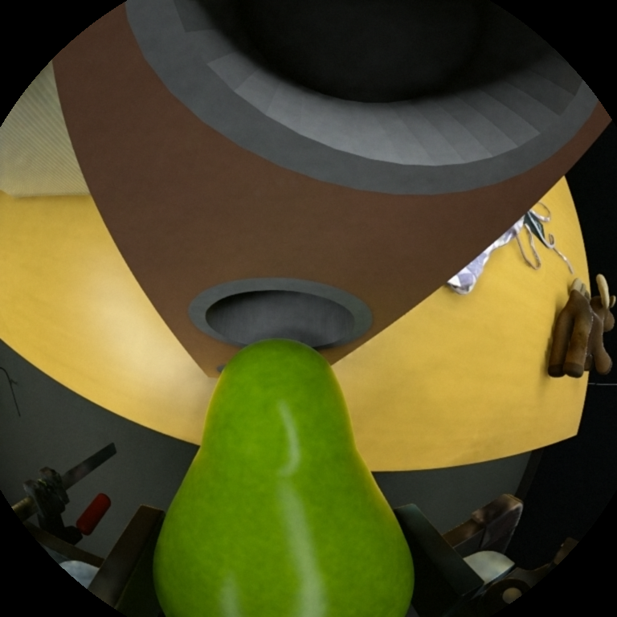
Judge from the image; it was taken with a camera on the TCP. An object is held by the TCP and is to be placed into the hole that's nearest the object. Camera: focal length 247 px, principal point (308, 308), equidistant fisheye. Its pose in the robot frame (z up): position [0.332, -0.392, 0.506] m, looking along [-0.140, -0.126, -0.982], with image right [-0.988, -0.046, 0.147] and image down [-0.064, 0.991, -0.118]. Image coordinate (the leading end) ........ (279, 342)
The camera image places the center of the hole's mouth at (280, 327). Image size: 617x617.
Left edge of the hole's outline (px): (207, 323)
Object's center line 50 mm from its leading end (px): (281, 527)
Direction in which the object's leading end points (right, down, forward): [-0.01, -0.92, 0.38]
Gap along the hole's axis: 2.3 mm
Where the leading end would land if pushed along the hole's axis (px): (279, 334)
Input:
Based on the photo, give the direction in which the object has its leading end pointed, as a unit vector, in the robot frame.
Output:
[0.02, -0.96, -0.27]
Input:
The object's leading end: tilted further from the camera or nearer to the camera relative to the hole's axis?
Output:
Nearer
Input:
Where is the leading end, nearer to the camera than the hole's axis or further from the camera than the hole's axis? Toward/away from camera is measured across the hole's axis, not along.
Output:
Further
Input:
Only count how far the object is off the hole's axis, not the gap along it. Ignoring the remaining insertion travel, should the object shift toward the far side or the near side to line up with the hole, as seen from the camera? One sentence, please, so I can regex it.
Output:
It should shift toward the near side.
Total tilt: 3°
